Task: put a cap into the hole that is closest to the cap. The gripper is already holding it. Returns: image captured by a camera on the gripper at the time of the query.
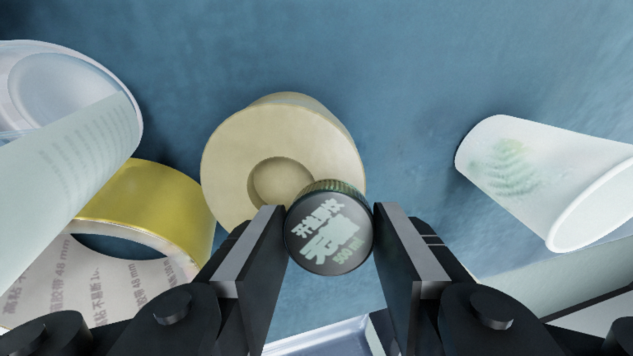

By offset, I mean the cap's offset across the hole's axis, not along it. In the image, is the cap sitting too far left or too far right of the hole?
Right
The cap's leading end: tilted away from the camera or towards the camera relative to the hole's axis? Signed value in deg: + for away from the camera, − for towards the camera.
+10
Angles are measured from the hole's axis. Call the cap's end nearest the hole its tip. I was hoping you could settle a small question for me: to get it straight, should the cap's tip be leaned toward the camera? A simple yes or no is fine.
Yes
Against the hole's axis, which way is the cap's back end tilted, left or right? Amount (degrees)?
3 degrees left
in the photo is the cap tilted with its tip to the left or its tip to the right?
right
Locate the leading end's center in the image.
(330, 217)
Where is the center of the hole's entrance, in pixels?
(281, 190)
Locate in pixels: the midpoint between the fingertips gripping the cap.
(329, 238)
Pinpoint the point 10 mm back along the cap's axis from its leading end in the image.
(329, 228)
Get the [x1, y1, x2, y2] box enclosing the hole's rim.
[246, 156, 316, 220]
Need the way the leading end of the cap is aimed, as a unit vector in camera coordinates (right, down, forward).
[0.07, -0.21, 0.98]
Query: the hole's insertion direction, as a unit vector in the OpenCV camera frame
[0.06, -0.38, 0.92]
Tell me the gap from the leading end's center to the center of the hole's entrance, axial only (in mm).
18.6
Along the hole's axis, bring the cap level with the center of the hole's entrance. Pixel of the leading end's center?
(330, 195)
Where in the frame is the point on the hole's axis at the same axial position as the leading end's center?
(271, 211)
